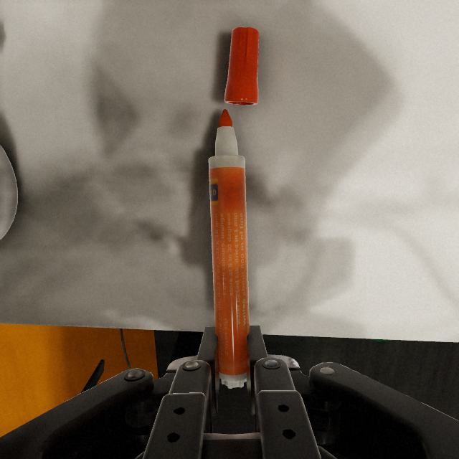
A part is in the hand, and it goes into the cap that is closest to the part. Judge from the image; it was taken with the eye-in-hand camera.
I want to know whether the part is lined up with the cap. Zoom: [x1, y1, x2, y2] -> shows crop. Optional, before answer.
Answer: [180, 50, 290, 160]
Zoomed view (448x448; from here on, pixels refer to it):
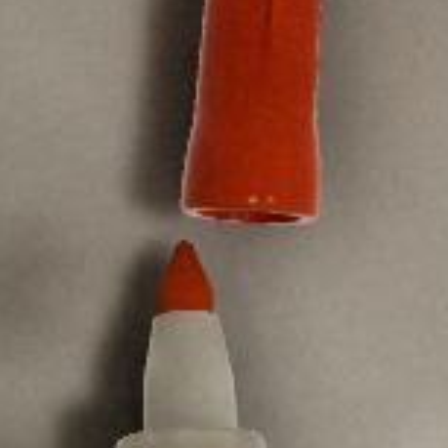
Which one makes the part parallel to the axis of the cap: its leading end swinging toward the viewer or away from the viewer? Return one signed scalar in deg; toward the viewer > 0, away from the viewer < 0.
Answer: 13
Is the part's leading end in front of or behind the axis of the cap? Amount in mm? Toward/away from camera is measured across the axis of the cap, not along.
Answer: Hard to tell from this view: probably between 5.0 mm in front and 7.0 mm behind. I'd look again from closer, or from another side.
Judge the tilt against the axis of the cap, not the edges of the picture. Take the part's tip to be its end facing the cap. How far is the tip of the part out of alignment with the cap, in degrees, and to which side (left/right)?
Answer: 5 degrees, left
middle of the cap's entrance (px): (249, 216)
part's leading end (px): (183, 239)
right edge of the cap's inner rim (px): (301, 219)
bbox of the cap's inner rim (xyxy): [197, 209, 301, 222]
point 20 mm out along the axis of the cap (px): (236, 408)
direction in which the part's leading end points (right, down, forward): [-0.03, -1.00, -0.05]
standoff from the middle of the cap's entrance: 2.5 mm
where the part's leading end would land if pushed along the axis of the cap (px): (184, 214)
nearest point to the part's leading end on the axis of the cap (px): (247, 241)
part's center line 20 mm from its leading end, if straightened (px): (173, 426)
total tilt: 14 deg
